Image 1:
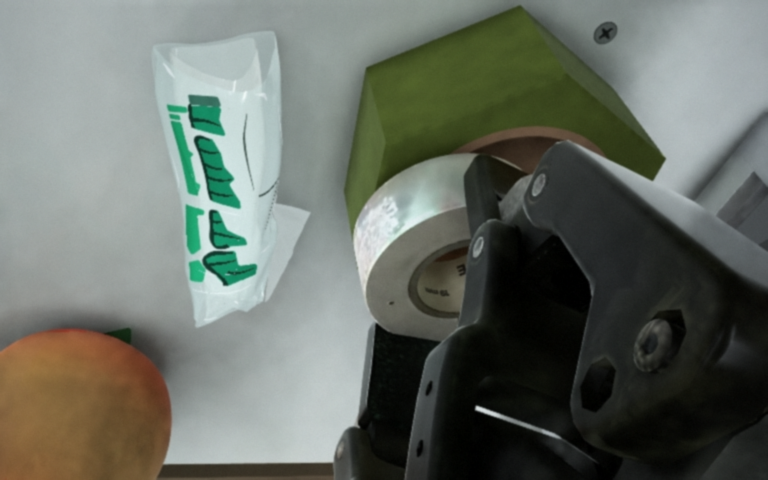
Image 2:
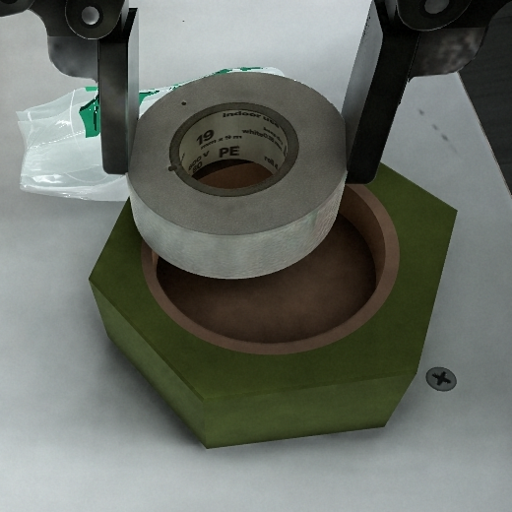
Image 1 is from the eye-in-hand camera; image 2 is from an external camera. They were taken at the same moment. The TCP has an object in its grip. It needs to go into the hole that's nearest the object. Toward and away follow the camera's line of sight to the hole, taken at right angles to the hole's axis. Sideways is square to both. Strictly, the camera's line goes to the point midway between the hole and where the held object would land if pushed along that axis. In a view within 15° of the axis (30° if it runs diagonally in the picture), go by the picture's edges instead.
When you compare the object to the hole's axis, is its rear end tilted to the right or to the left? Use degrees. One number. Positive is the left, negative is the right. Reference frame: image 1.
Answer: -1
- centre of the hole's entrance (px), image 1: [507, 217]
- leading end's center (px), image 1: [447, 229]
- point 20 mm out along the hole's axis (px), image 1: [528, 268]
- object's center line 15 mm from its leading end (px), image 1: [460, 267]
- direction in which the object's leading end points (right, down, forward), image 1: [-0.17, -0.69, 0.70]
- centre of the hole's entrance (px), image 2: [262, 245]
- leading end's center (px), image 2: [230, 195]
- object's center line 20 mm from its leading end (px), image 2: [232, 147]
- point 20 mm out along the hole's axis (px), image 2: [266, 198]
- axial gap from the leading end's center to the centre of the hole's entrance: 1 mm
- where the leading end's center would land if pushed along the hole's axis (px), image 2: [230, 197]
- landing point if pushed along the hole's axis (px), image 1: [446, 226]
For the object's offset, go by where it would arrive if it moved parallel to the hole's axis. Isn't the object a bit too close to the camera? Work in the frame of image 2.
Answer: No
